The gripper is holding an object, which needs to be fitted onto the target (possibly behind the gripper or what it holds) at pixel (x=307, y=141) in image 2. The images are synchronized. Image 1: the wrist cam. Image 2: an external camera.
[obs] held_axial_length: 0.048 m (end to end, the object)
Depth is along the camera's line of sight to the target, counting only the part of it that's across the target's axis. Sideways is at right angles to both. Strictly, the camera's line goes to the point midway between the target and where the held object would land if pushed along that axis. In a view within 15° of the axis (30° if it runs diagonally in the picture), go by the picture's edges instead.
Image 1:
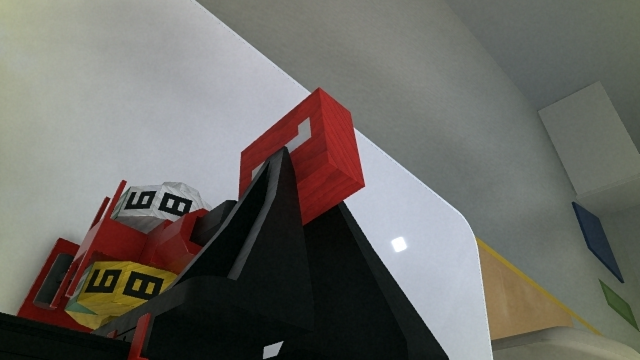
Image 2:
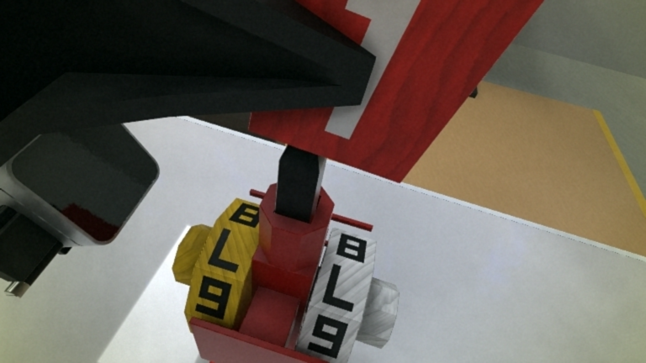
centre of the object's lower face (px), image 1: x=256, y=196
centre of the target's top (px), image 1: x=241, y=213
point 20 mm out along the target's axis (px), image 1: x=270, y=195
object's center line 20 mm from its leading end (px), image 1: x=289, y=172
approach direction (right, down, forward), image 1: [-0.68, 0.40, 0.62]
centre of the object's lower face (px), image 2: x=331, y=133
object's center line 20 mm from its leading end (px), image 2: x=360, y=70
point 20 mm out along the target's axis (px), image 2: x=316, y=77
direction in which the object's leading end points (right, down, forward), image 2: [-0.29, 0.59, 0.76]
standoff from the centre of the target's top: 6.3 mm
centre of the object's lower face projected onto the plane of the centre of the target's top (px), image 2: x=328, y=150
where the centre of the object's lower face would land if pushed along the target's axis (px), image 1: x=248, y=201

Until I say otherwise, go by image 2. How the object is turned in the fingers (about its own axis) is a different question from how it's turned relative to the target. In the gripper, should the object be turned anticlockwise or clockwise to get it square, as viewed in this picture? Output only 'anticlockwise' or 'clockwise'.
clockwise

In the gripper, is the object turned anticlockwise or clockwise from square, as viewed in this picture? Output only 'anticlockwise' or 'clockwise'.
anticlockwise

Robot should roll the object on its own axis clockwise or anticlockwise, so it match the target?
clockwise

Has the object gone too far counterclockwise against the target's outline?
Yes

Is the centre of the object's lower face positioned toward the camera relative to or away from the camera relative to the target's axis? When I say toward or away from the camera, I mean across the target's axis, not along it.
toward

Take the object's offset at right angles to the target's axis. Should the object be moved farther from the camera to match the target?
Yes

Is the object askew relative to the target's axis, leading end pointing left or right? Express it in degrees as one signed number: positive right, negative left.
-9

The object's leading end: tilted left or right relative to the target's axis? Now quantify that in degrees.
9° left

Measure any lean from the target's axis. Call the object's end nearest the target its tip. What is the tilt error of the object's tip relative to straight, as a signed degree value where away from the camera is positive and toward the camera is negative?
+4°

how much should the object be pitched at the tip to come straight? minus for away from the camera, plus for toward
+4°

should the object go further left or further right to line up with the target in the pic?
further left

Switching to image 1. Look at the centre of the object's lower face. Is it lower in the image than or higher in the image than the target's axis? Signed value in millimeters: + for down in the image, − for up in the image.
-2.7
